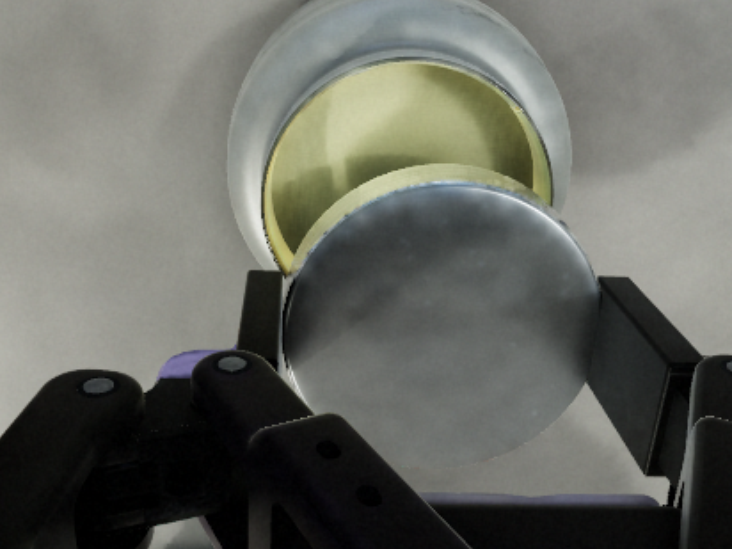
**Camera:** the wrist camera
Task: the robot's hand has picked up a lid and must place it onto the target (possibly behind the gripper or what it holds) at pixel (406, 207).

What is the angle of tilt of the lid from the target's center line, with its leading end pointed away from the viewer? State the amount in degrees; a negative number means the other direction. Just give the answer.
0
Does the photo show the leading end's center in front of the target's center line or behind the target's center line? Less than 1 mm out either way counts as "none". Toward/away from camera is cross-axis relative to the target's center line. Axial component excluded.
behind
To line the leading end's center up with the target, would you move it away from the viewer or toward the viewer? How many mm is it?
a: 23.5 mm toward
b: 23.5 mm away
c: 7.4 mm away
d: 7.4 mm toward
a
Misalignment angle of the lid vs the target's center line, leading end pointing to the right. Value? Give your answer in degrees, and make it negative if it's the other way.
-1
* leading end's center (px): (434, 310)
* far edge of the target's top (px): (439, 334)
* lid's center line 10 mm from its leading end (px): (440, 331)
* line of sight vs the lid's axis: 26°
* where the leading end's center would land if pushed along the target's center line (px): (433, 309)
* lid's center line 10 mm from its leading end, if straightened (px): (439, 332)
